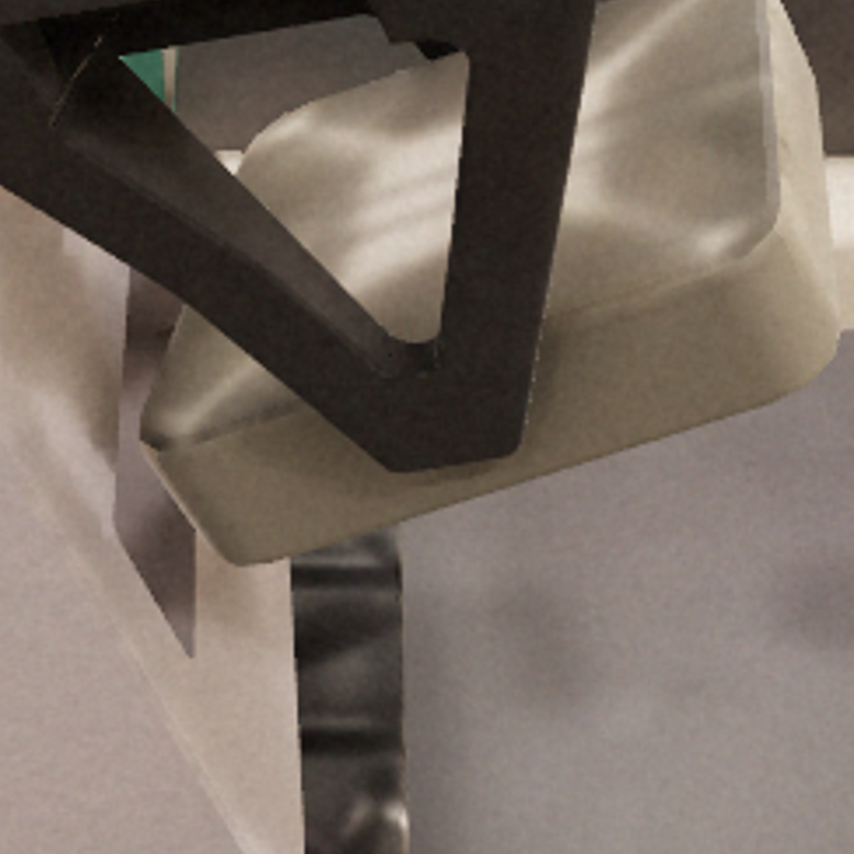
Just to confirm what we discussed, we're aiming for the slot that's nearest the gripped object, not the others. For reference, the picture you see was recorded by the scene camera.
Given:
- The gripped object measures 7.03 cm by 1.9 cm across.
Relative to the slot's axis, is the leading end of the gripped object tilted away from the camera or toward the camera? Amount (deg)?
15° away
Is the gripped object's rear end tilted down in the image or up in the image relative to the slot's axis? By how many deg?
3° down
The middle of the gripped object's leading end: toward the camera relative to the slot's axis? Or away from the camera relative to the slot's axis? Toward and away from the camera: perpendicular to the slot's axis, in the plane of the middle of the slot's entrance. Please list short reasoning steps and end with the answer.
Leading end at [228, 330], slot at [160, 409]
Gap along the axis ≈ 11.5 mm
Pushed straight in, it lands at [137, 366]
Its miss has a component of 7.3 px toward the camera
Scale that way ≈ 2.09 px/mm
Offset = 7.3 / 2.09 = 3.5 mm
=> Toward
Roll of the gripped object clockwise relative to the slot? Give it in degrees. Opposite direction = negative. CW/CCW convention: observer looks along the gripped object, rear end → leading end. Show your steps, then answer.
Across its leading end, its midline runs from [190, 272] to [264, 386]
Matched to the slot, that would run from [190, 272] to [264, 386]
So it's rolled about 0°
=> 0
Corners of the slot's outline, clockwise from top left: [133, 199], [197, 319], [194, 667], [112, 528]
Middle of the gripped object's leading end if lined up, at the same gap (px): [250, 373]
